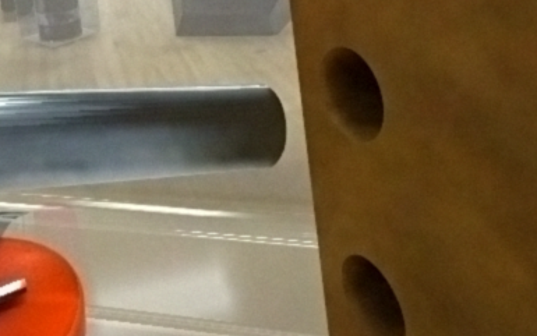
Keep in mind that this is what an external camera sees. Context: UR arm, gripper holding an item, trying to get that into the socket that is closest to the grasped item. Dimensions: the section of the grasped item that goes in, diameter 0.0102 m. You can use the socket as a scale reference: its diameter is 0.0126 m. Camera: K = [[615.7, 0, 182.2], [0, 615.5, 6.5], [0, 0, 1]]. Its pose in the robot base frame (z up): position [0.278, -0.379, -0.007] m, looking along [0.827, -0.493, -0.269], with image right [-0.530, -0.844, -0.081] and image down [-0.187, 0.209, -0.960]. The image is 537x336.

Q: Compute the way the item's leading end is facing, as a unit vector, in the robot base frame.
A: [-0.20, -0.96, -0.19]
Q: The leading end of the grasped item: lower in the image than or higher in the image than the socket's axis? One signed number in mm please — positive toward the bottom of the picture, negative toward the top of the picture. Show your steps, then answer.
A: Leading end at (267, 125), socket at (349, 94)
Gap along the axis ≈ 11.7 mm
Pushed straight in, it lands at (344, 102)
Its miss has a component of 6.0 px toward the bottom of the picture
Scale that way ≈ 7.9 px/mm
Offset = 6.0 / 7.9 = 0.8 mm
So: 0.8
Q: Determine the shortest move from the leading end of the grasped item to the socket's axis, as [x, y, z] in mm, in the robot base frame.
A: [-1.0, 0.1, 1.5]
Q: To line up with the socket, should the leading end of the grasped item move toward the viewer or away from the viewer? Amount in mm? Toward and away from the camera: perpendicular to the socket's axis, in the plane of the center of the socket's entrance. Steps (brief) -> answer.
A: Leading end at (267, 125), socket at (349, 94)
Gap along the axis ≈ 11.7 mm
Pushed straight in, it lands at (344, 102)
Its miss has a component of 7.4 px away from the viewer
Scale that way ≈ 4.46 px/mm
Offset = 7.4 / 4.46 = 1.7 mm
So: 1.7 mm toward
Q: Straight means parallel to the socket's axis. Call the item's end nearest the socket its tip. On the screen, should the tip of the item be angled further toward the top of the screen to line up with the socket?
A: Yes
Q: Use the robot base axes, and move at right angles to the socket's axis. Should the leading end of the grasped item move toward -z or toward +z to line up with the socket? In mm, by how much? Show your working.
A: Move toward the bottom of the picture ≈ -0.8 mm, along [-0.50, 0.07, -0.86]
Move away from the viewer ≈ -1.7 mm, along [0.86, -0.12, -0.50]
z: -0.8 × -0.86 + -1.7 × -0.5 = 1.5 mm
So: 1.5 mm +z
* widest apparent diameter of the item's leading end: 85 px
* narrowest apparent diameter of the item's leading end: 40 px
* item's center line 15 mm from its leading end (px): (151, 132)
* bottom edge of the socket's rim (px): (366, 143)
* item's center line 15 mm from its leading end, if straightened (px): (154, 158)
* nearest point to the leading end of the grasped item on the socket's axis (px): (271, 117)
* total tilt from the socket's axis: 11°
